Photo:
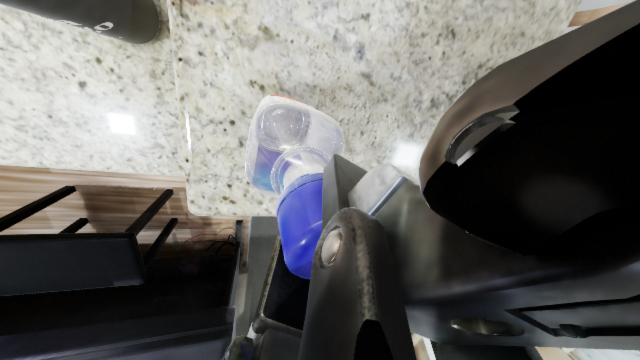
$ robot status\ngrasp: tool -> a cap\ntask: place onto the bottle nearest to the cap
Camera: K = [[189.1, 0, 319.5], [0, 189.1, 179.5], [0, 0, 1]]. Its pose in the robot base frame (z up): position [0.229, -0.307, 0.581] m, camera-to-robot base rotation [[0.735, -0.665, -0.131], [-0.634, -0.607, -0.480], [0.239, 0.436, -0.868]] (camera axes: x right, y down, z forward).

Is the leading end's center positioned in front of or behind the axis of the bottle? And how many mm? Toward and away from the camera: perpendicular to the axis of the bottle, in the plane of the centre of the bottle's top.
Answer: behind, 0.3 mm

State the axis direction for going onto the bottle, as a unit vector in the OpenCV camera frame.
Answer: [-0.24, -0.44, 0.87]

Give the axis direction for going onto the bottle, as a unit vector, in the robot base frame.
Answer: [0.00, 0.00, -1.00]

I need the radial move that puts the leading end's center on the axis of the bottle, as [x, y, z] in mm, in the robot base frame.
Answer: [0.3, 0.3, 0.0]

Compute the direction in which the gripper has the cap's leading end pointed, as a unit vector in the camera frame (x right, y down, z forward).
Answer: [-0.29, -0.58, 0.76]

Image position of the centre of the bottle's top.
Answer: [311, 196]

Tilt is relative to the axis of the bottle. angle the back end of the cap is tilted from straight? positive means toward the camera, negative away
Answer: -10°

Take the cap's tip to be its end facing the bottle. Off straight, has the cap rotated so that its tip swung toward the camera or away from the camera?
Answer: Toward the camera

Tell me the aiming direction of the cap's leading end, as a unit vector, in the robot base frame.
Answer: [0.07, 0.17, -0.98]

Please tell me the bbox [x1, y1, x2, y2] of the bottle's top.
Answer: [281, 169, 339, 220]

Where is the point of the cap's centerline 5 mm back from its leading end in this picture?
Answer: [318, 213]

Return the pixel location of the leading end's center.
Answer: [314, 204]

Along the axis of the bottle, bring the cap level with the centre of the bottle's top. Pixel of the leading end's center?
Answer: [311, 197]
